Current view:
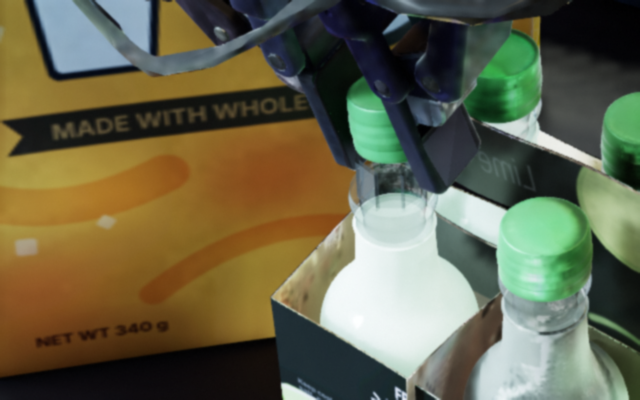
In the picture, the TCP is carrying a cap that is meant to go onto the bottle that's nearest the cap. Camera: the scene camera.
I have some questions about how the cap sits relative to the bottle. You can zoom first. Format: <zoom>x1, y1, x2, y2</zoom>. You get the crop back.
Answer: <zoom>300, 60, 480, 240</zoom>
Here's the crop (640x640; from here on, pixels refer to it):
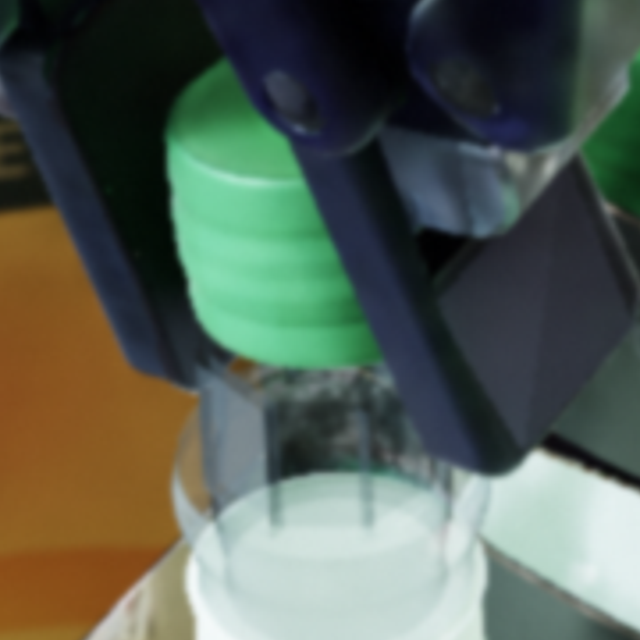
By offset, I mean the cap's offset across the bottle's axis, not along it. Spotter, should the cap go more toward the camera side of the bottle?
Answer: Yes
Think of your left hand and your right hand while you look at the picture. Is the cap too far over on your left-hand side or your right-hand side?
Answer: It's too far over on the right-hand side.
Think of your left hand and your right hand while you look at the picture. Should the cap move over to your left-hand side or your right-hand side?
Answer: It should move over to the left-hand side.
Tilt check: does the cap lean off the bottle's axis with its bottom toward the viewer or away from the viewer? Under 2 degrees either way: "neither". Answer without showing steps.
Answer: toward
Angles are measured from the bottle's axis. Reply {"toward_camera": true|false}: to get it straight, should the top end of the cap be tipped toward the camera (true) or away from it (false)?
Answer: {"toward_camera": true}
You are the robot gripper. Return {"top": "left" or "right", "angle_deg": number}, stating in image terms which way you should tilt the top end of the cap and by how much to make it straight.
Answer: {"top": "right", "angle_deg": 6}
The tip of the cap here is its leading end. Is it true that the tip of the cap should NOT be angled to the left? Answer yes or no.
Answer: no
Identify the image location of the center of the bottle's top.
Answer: (323,328)
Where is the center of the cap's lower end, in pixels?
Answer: (352,289)
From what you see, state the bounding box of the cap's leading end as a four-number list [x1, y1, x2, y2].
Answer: [195, 205, 509, 376]
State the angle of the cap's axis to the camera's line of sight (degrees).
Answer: 59
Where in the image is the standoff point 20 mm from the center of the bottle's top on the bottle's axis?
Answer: (313,137)
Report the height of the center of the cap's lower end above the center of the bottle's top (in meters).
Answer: 0.0030
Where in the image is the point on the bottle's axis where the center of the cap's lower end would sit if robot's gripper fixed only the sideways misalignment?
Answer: (321,300)
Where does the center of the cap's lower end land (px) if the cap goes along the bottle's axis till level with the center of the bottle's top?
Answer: (354,318)
